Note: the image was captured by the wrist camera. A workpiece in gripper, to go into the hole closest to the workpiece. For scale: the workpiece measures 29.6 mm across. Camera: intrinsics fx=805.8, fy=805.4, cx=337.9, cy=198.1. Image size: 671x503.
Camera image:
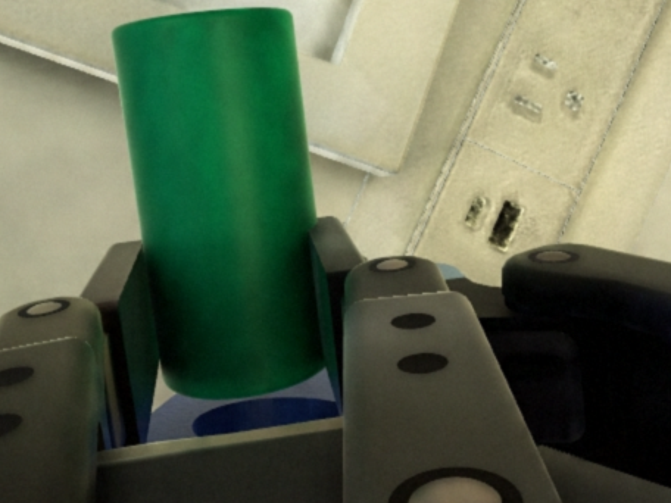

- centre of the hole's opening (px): (279, 420)
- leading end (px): (249, 367)
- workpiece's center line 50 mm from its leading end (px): (209, 79)
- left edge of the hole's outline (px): (192, 424)
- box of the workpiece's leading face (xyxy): [163, 339, 333, 402]
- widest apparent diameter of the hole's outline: 173 px
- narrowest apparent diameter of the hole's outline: 52 px
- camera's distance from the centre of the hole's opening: 15.2 cm
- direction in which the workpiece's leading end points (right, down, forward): [0.12, 0.98, 0.14]
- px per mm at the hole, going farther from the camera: 1.7
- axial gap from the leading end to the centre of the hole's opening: 0.011 m
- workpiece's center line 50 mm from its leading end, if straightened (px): (244, 79)
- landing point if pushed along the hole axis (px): (250, 431)
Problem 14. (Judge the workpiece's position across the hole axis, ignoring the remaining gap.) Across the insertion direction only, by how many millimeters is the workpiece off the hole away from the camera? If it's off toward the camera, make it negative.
-5 mm
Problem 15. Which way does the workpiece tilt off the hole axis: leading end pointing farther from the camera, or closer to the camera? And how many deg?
farther, 6 degrees
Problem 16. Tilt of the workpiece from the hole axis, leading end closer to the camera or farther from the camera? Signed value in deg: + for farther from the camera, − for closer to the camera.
6
